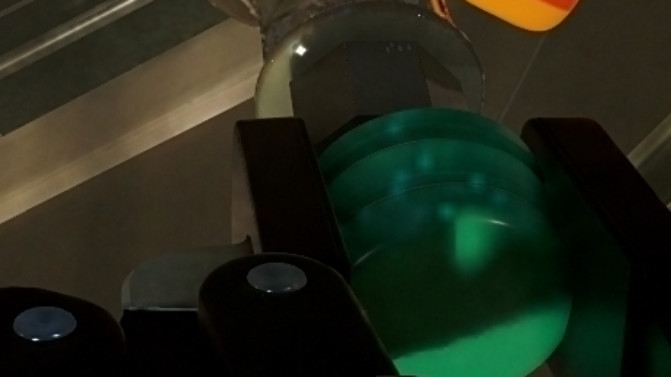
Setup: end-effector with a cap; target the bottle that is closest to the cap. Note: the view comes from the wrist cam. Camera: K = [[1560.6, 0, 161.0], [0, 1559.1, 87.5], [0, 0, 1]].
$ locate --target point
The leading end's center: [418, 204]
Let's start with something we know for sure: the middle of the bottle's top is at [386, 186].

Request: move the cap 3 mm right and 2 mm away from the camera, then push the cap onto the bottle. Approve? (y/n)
No. That move goes the wrong way. Move the cap 3 mm left and 2 mm away from the camera. Then guide it straight on.
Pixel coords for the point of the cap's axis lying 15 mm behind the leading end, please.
[441, 305]
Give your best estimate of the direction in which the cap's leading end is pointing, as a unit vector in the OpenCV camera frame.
[-0.02, -0.58, 0.81]
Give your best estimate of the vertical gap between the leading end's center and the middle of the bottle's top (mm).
6 mm
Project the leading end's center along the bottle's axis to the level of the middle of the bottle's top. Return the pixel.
[410, 168]
